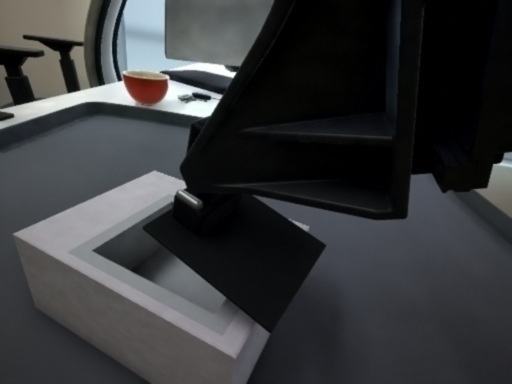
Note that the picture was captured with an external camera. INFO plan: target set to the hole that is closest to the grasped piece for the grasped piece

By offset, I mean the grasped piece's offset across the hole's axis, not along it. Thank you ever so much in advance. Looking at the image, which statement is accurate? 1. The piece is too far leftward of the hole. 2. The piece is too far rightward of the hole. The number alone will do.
2

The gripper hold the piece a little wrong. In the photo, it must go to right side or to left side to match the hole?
Left side

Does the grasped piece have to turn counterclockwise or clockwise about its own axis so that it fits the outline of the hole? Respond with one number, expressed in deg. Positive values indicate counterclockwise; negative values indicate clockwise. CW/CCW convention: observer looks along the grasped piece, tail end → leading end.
+6

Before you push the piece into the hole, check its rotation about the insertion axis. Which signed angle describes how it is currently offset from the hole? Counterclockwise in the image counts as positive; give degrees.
-6°

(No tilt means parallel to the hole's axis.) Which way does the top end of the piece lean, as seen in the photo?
Right

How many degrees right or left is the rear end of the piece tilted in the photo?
8° right.

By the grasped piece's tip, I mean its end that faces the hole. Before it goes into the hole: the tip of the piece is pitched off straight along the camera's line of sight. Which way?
Away from the lens

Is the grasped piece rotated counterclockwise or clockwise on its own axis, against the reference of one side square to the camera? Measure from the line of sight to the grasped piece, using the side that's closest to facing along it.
Clockwise

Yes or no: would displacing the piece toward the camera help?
No

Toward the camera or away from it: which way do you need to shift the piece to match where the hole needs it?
Away
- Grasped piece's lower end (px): (241, 238)
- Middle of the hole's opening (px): (188, 244)
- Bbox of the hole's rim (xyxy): [91, 201, 269, 314]
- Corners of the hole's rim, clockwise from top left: (91, 250), (172, 201), (269, 239), (214, 314)
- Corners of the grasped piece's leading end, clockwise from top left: (141, 229), (223, 178), (325, 247), (270, 334)
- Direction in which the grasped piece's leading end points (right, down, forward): [-0.28, 0.74, 0.62]
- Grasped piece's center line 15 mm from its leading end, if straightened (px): (245, 213)
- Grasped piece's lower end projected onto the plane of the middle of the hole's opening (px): (237, 266)
